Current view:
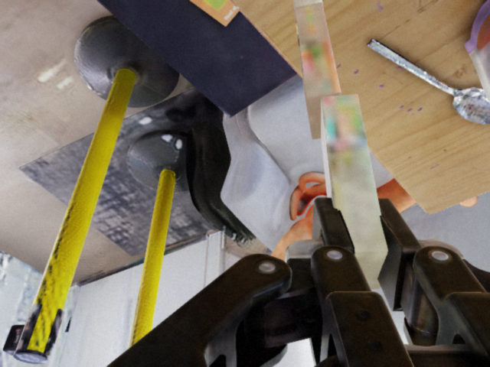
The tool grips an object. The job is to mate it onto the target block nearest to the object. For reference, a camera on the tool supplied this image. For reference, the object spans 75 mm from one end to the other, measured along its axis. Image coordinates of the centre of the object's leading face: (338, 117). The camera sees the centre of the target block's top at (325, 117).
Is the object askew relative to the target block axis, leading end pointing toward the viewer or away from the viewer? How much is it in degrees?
0 deg
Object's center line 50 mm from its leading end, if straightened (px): (355, 209)
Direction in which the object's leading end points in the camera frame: [0.03, -0.76, 0.65]

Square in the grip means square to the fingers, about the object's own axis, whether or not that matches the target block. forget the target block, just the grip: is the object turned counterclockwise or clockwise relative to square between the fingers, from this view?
counterclockwise

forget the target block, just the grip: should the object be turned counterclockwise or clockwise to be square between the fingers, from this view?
clockwise
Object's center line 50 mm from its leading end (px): (352, 210)

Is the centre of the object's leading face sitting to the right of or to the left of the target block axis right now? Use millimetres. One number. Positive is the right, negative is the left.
5.2
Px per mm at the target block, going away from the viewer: 1.7

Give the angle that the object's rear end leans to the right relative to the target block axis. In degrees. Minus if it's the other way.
-1
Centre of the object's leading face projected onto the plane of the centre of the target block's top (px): (337, 114)
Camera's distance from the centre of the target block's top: 20.8 cm

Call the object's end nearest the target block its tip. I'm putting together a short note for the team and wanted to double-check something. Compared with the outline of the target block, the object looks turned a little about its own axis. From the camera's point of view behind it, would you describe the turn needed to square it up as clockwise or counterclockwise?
Counterclockwise

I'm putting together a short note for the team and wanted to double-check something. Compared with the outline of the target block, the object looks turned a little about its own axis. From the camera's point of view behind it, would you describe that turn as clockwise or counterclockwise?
Clockwise
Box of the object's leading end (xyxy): [320, 93, 357, 139]
